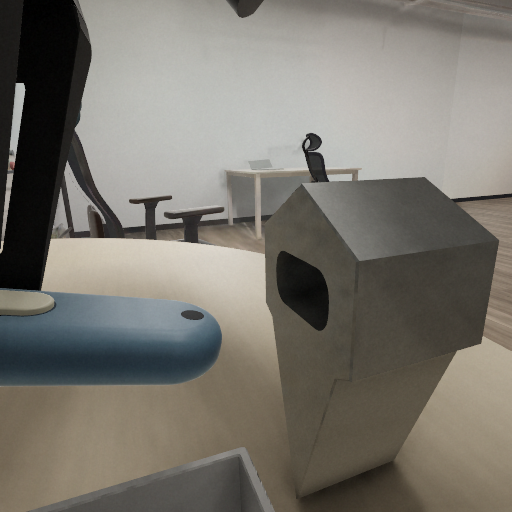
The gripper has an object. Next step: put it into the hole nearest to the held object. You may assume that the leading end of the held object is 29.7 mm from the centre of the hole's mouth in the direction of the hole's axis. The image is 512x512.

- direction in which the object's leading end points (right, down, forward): [0.95, 0.11, 0.30]
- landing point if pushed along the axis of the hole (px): [310, 321]
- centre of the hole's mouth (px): [298, 287]
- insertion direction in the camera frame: [0.93, -0.12, 0.34]
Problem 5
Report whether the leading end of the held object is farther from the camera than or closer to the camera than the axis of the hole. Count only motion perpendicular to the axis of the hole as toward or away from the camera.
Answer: closer
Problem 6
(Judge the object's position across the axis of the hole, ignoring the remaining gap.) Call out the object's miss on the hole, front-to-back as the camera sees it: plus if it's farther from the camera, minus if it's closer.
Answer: -3.1 mm
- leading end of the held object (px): [220, 339]
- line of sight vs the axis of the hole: 63.6 deg
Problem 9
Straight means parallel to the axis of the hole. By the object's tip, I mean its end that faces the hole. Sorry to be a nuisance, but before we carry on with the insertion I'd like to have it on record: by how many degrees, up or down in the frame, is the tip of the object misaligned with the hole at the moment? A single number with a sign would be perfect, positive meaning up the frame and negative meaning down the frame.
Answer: -13.4°
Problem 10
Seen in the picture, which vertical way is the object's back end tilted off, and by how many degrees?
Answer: Up, 13.4°
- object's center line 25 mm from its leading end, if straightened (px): [128, 359]
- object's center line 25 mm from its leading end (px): [128, 336]
